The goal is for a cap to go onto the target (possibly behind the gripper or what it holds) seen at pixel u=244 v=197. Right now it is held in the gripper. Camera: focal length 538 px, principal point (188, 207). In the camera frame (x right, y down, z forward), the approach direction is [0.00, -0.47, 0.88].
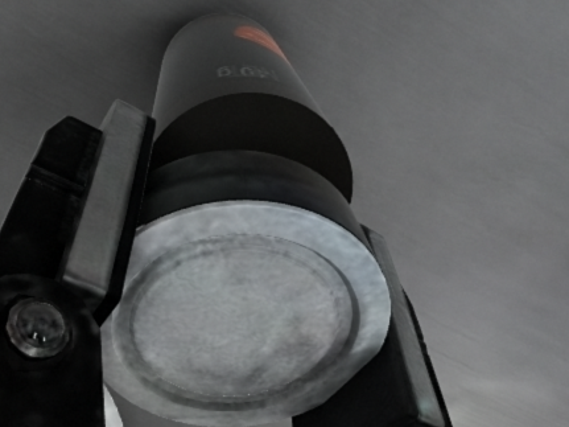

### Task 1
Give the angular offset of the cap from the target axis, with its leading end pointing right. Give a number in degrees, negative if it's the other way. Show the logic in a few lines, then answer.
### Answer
Leading end at (227, 269)
10 mm back along its center line: (233, 317)
If it were straight, that would be at (231, 312)
The difference has a component of 0.4 px right
At about 7.43 px/mm, that's 0.4 / 7.43 = 0.1 mm
Its rear end leans asin(0.1 / 10) = 1° that way, so its leading end points left
Answer: -1

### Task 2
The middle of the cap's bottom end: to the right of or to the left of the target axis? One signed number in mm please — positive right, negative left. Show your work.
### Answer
Leading end at (227, 269), target at (244, 197)
Gap along the axis ≈ 23.0 mm
Pushed straight on, it lands at (220, 199)
Its miss has a component of 24.6 px left
Scale that way ≈ 5.34 px/mm
Offset = 24.6 / 5.34 = 4.6 mm
Answer: -4.6

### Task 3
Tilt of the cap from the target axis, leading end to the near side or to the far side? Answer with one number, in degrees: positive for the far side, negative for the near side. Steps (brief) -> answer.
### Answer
Leading end at (227, 269)
10 mm back along its center line: (233, 317)
If it were straight, that would be at (231, 312)
The difference has a component of 5.1 px to the far side
At about 5.84 px/mm, that's 5.1 / 5.84 = 0.9 mm
Its rear end leans asin(0.9 / 10) = 5° that way, so its leading end points to the near side
Answer: -5

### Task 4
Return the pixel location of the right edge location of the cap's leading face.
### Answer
(362, 250)

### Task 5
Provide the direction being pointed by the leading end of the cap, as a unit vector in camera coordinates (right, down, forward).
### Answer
[-0.01, -0.55, 0.84]

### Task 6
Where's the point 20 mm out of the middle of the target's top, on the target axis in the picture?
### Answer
(256, 256)
